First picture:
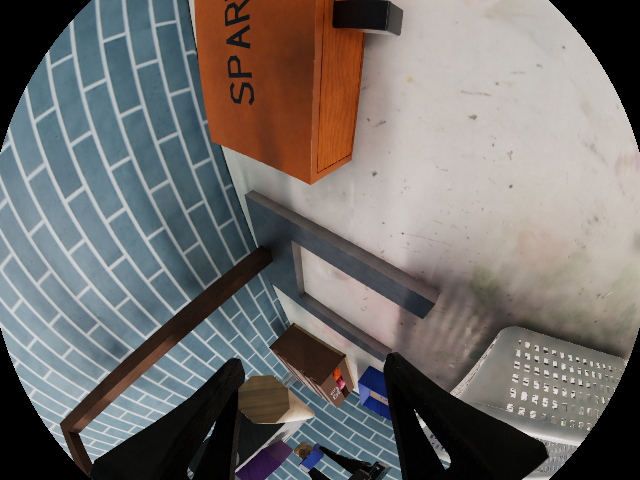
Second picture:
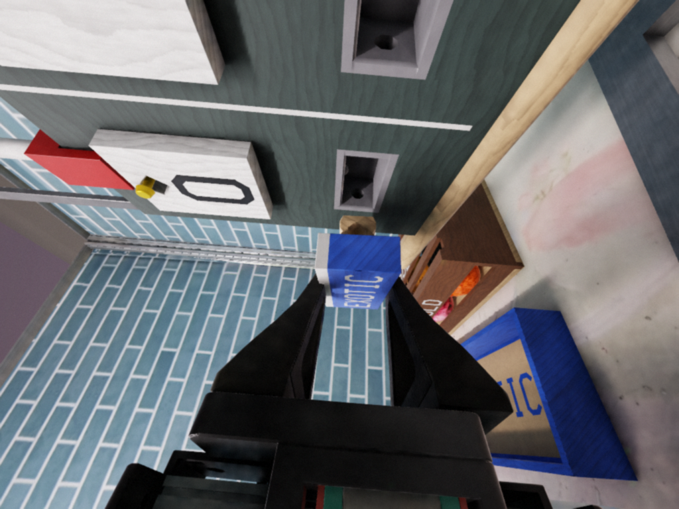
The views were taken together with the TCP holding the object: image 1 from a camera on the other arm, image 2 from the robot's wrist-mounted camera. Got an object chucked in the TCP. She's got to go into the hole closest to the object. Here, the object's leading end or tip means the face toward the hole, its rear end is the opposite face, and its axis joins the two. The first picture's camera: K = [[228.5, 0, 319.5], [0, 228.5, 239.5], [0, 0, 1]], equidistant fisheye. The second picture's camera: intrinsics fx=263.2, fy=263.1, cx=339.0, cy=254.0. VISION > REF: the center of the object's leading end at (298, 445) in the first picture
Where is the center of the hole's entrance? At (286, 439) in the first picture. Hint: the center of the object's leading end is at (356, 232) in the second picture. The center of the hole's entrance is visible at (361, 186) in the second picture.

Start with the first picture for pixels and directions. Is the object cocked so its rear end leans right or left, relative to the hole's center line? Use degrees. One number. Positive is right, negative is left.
+0.1

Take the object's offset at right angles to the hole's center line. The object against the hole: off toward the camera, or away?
away

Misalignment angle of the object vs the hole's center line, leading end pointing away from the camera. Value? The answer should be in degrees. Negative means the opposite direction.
+0.4
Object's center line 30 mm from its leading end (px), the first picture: (313, 457)
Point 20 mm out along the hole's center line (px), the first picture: (297, 447)
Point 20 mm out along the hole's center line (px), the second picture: (359, 218)
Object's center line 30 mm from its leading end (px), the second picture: (354, 283)
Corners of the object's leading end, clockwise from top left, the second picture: (342, 214), (374, 215), (367, 247), (342, 245)
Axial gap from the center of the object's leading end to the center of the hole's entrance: 18.8 mm
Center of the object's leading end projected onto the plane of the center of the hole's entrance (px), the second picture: (357, 204)
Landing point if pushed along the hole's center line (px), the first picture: (288, 438)
